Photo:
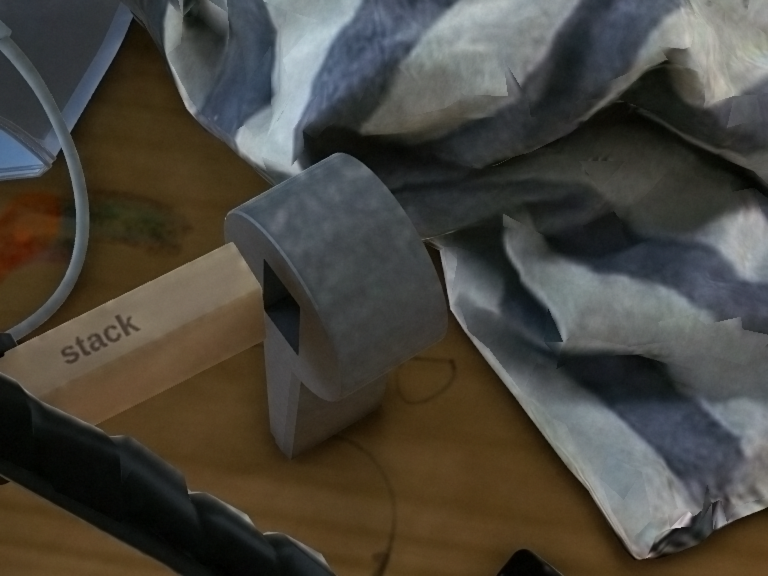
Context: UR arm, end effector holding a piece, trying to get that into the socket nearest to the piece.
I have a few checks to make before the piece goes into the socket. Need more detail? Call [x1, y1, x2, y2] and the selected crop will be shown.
[0, 70, 400, 470]
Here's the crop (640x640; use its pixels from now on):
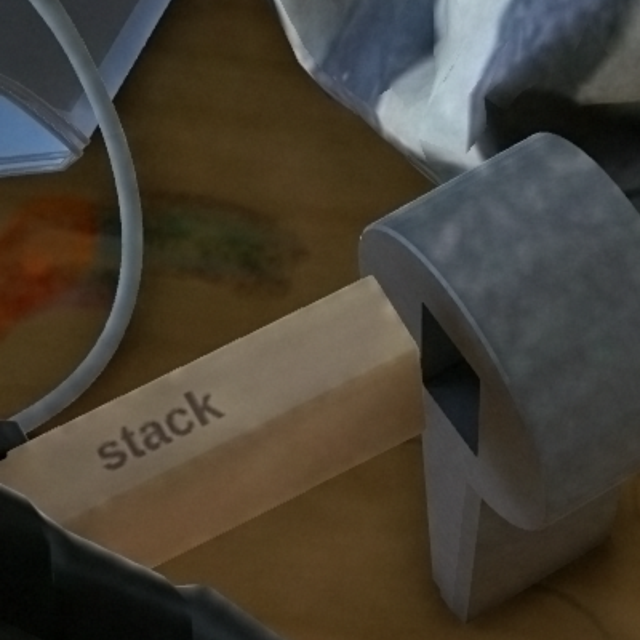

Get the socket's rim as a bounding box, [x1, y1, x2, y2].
[421, 299, 480, 459]

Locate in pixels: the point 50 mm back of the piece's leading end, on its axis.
(80, 511)

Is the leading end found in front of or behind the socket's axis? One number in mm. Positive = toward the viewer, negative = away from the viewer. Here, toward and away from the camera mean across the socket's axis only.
10.0

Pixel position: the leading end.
(401, 352)

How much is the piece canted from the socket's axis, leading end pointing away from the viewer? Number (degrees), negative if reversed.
-4

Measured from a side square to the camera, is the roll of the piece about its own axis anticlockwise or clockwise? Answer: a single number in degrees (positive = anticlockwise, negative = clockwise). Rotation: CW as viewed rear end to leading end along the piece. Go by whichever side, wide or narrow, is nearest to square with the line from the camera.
27

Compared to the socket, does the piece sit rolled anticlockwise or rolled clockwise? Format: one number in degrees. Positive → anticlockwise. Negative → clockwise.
2

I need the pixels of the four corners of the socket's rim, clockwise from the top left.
(421, 299), (480, 379), (477, 459), (421, 382)

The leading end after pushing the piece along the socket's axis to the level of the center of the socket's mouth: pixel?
(442, 329)

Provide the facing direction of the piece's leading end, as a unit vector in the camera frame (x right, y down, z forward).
[0.87, -0.44, 0.24]

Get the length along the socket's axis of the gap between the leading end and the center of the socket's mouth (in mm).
6.9 mm

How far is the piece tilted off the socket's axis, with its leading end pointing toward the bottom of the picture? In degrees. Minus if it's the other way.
3

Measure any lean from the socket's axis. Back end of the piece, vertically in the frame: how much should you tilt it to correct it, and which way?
3°, down

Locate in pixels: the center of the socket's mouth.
(450, 380)

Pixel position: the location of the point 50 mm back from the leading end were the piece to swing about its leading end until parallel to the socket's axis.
(92, 527)
